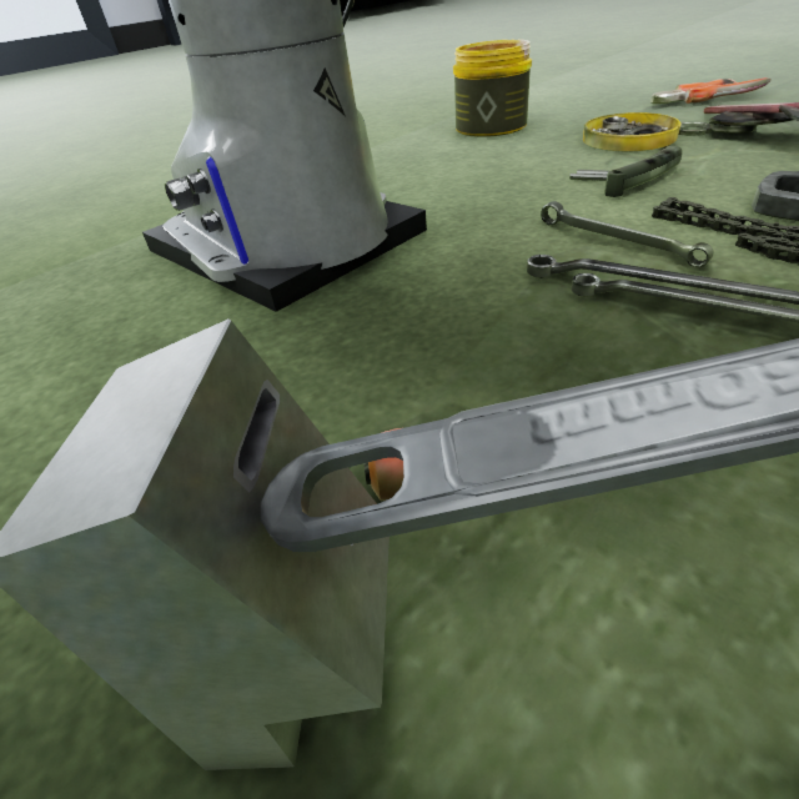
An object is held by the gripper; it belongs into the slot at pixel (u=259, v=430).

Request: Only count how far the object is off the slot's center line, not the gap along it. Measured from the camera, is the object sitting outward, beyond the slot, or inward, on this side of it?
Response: Inward

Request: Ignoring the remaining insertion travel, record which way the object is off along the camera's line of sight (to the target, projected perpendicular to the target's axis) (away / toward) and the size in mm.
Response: Toward, 7.4 mm

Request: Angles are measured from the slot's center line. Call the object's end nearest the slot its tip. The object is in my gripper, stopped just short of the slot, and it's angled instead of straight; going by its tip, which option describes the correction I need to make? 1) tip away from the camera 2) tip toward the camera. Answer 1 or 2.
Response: 1

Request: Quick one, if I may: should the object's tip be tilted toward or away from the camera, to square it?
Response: Away

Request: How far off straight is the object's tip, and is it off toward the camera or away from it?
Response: 5°, toward the camera

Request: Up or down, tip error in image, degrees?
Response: Up 5°

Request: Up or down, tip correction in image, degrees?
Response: Down 5°

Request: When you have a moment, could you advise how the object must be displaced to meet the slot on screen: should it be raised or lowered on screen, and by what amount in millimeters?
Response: Raised, 15.8 mm

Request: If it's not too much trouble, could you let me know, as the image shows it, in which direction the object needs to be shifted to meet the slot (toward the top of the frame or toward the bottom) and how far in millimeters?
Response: Toward the top of the frame, 15.8 mm
